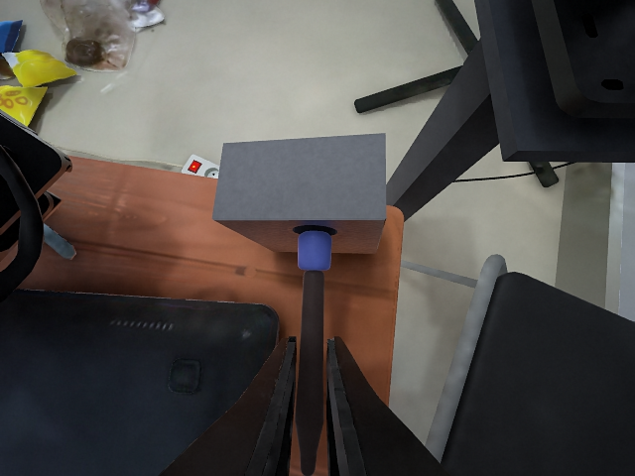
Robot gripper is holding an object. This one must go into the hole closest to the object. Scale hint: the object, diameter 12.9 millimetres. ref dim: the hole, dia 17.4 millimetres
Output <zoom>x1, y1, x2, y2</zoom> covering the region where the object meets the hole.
<zoom>240, 220, 410, 390</zoom>
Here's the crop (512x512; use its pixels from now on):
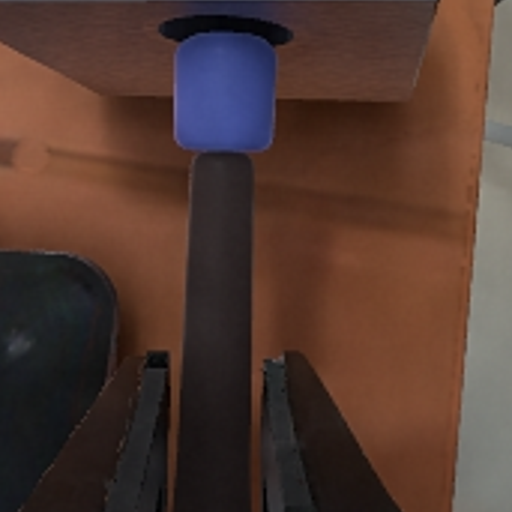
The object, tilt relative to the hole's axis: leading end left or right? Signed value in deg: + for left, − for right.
1.3
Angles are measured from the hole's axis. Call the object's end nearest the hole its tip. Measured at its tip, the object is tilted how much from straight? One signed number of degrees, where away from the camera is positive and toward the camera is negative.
-4.6°
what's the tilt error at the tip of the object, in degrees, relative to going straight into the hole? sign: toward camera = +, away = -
+4.6°
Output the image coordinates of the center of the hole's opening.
(225, 33)
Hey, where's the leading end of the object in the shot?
(226, 37)
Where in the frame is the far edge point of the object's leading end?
(226, 45)
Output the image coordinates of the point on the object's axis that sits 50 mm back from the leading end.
(213, 450)
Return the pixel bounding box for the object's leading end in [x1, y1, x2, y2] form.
[178, 28, 275, 45]
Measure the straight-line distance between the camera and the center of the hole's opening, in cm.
9.8 cm
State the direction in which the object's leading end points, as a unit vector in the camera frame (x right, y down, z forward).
[0.03, -0.99, 0.15]
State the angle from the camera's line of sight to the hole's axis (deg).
75.6 degrees
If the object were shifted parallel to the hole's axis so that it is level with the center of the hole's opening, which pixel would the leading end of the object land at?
(227, 34)
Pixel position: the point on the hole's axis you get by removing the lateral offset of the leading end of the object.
(225, 36)
